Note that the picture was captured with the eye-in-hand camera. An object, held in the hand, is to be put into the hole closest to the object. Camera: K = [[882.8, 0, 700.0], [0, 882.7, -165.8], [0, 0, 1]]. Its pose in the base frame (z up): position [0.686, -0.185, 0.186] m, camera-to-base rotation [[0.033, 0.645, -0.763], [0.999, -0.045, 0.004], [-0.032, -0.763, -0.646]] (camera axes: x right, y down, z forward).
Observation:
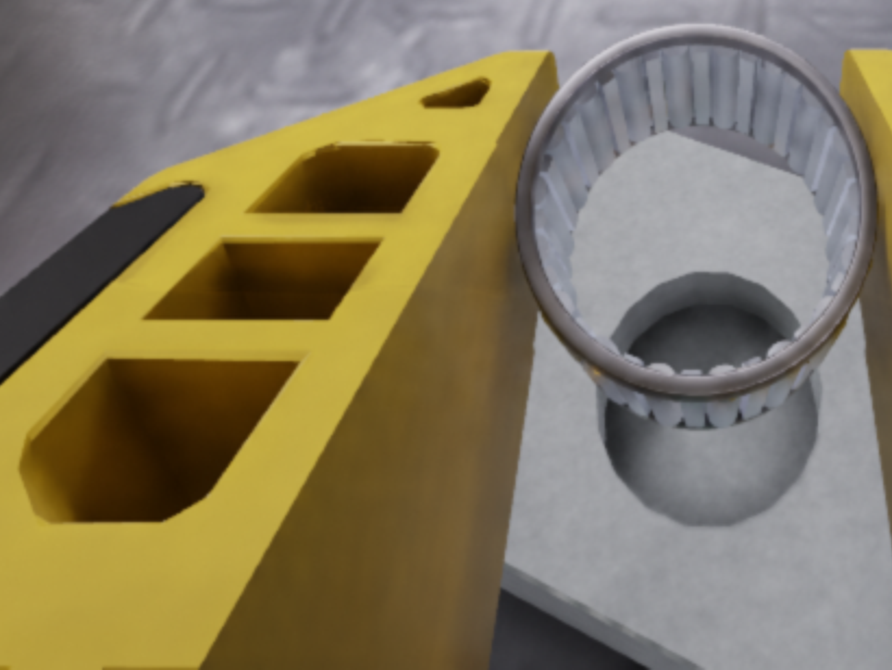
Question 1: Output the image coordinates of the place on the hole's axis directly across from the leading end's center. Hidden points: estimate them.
[694, 189]
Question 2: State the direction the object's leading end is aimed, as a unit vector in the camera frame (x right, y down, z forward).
[0.02, 0.64, 0.77]
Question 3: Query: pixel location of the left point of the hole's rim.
[595, 397]
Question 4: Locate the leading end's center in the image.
[699, 255]
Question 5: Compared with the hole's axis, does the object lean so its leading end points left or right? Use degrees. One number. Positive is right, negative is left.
0
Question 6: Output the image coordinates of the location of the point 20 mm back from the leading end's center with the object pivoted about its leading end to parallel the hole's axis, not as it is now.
[692, 158]
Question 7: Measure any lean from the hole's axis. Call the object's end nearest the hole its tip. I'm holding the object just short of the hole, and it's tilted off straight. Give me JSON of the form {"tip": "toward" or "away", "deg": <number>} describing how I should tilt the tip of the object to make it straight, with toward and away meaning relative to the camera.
{"tip": "toward", "deg": 10}
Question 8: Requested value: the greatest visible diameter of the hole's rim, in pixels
257 px
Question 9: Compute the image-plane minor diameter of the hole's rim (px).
225 px
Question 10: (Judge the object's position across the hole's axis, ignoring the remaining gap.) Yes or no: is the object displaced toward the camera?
Yes
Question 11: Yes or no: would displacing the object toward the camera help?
No
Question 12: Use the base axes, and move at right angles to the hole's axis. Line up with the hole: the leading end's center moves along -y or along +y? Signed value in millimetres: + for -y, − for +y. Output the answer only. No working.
+0.3
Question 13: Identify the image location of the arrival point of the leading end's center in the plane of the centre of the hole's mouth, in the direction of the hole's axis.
[712, 441]
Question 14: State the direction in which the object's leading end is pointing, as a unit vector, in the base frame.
[-0.17, -0.01, -0.99]
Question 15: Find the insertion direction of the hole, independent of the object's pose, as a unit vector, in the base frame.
[0.00, 0.00, -1.00]
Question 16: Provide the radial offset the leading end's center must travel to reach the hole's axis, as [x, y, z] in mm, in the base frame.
[-7.5, -0.3, 0.0]
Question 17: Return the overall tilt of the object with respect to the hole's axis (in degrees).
10°
